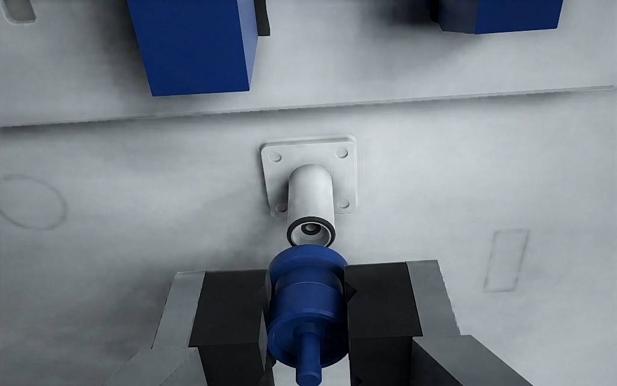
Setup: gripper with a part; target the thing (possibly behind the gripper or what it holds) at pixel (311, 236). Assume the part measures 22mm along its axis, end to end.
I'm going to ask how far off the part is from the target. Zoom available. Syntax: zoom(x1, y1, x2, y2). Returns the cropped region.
zoom(150, 96, 440, 386)
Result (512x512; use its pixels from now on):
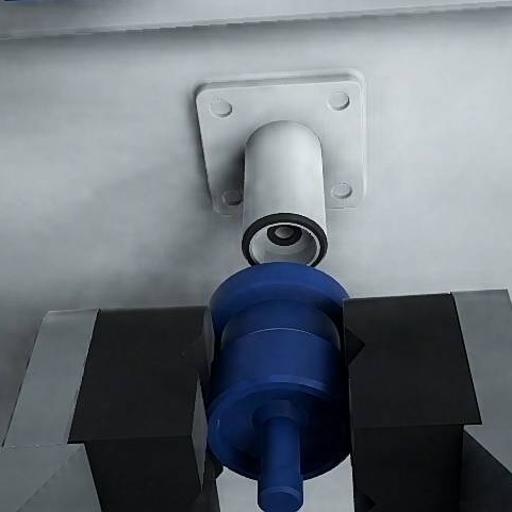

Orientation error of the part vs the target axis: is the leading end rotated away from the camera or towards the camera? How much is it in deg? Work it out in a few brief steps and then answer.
Leading end at (280, 316)
20 mm back along its center line: (280, 482)
If it were straight, that would be at (282, 497)
The difference has a component of 13.8 px towards the camera
At about 6.98 px/mm, that's 13.8 / 6.98 = 2.0 mm
Its rear end leans asin(2.0 / 20) = 6° that way, so its leading end points away from the camera
Answer: away, 6°

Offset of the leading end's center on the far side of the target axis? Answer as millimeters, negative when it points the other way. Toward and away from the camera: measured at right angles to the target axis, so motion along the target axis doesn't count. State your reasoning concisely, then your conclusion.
Leading end at (280, 316), target at (284, 248)
Gap along the axis ≈ 3.2 mm
Pushed straight on, it lands at (280, 293)
Its miss has a component of 44.1 px away from the camera
Scale that way ≈ 7.19 px/mm
Offset = 44.1 / 7.19 = 6.1 mm
Answer: 6.1

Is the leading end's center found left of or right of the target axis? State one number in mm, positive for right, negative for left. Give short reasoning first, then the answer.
Leading end at (280, 316), target at (284, 248)
Gap along the axis ≈ 3.2 mm
Pushed straight on, it lands at (280, 293)
Its miss has a component of 4.7 px left
Scale that way ≈ 10.09 px/mm
Offset = 4.7 / 10.09 = 0.5 mm
Answer: -0.5
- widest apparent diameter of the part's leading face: 148 px
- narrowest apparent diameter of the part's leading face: 111 px
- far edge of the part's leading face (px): (281, 370)
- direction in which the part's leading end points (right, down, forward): [0.00, -0.55, 0.84]
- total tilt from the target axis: 6°
